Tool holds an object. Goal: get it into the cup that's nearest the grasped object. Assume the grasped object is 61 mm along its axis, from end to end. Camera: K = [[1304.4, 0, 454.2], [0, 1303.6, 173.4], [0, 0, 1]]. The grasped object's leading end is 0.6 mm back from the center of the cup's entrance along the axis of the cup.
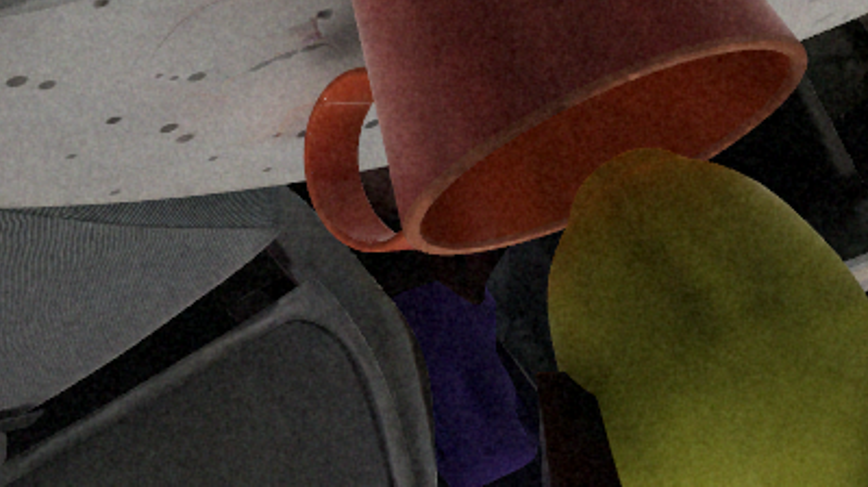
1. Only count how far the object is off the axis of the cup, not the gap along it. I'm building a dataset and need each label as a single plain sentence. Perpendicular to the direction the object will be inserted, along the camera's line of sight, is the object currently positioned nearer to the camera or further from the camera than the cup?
It is positioned further from the camera.
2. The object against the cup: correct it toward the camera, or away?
toward the camera
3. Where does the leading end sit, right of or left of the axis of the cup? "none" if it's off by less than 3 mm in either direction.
none
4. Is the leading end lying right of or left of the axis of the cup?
Right
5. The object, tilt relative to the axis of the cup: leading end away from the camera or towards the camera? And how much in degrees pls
Away, 12 degrees
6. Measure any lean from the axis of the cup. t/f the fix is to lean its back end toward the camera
false
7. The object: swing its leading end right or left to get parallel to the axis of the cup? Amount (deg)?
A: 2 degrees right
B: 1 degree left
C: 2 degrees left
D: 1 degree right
A
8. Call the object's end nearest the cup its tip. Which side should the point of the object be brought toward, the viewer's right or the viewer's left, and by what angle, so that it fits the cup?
The viewer's right, 2°
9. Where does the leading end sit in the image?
[617, 168]
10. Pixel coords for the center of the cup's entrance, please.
[607, 159]
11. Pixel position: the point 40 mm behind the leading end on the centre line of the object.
[755, 429]
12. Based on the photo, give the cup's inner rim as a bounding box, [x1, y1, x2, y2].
[422, 51, 792, 249]
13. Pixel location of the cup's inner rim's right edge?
[794, 71]
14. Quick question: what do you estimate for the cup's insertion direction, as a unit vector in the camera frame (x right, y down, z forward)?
[-0.38, -0.88, 0.30]
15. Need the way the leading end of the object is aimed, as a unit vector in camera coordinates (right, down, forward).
[-0.36, -0.79, 0.49]
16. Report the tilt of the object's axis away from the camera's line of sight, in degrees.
64 degrees
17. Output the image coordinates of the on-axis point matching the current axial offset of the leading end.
[609, 163]
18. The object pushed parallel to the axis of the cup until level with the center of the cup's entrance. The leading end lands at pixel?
[615, 164]
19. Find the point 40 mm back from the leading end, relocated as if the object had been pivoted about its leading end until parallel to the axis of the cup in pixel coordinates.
[748, 443]
